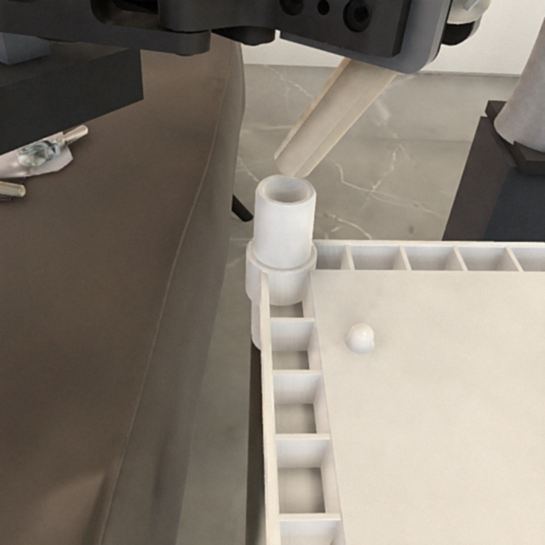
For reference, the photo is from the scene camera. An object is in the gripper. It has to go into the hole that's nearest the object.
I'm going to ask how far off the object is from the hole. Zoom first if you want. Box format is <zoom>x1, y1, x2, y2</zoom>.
<zoom>170, 10, 440, 280</zoom>
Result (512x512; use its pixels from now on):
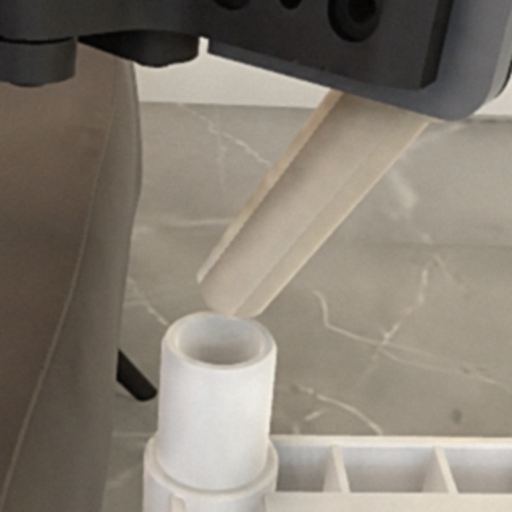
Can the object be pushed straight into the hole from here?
Not yet. Swing the object's back end 25° to the left and 16° away from the viewer, pivoting on its leading end. Then push it straight in.
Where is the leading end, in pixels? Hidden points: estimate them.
[224, 294]
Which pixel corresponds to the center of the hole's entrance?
[219, 339]
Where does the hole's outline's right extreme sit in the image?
[263, 342]
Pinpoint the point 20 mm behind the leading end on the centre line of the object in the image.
[285, 214]
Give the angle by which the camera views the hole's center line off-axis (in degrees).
57
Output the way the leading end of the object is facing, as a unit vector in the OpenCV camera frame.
[-0.45, 0.46, 0.76]
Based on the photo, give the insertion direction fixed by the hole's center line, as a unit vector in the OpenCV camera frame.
[-0.04, 0.75, 0.66]
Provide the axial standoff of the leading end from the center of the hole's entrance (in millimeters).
9.2
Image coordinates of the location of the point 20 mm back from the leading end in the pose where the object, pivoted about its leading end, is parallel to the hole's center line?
[232, 181]
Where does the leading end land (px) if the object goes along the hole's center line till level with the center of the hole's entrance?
[221, 340]
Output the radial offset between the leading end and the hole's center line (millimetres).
0.5
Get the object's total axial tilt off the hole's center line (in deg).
29
